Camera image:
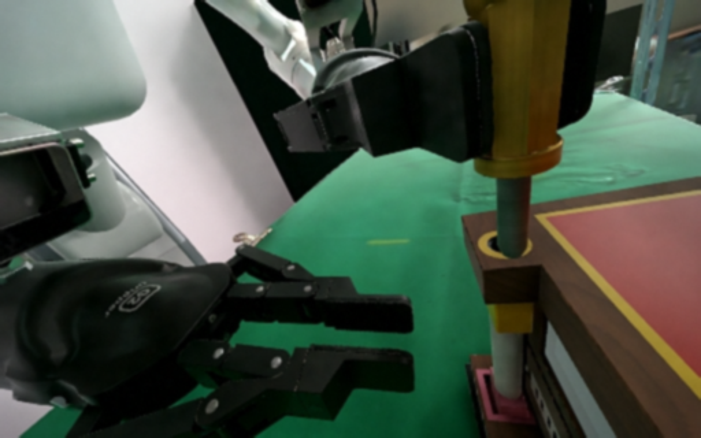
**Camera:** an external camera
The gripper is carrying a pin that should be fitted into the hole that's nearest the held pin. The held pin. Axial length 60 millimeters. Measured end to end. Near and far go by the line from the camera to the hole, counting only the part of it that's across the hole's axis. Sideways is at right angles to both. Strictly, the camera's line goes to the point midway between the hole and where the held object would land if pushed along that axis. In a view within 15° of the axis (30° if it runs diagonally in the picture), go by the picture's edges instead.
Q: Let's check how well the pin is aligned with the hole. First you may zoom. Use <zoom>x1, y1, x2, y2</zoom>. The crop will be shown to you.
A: <zoom>420, 170, 640, 390</zoom>
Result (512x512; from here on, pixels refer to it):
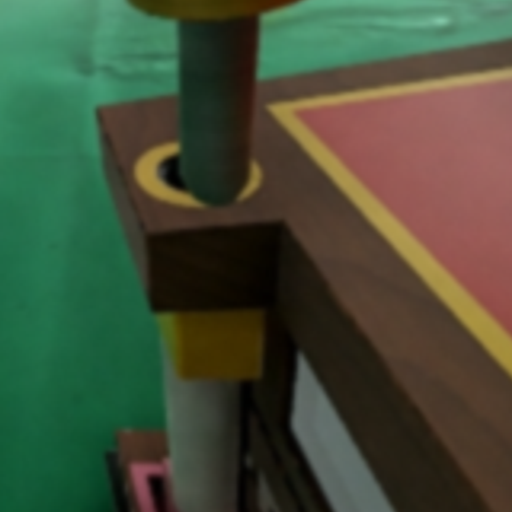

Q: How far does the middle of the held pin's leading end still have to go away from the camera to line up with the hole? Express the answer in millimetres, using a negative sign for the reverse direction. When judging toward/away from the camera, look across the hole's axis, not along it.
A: 9.7

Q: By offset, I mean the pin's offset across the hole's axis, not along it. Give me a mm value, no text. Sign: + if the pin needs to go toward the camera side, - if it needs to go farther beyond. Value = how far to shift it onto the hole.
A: -9.7
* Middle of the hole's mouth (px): [194, 171]
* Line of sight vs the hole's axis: 52°
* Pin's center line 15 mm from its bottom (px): [216, 75]

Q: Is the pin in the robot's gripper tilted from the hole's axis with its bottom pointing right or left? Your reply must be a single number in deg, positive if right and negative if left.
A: -1
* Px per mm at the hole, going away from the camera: 5.0
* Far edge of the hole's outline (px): [194, 153]
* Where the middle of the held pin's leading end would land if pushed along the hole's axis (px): [214, 227]
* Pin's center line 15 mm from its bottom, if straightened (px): [213, 73]
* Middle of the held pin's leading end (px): [213, 195]
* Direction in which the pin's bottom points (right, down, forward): [0.32, 0.82, 0.47]
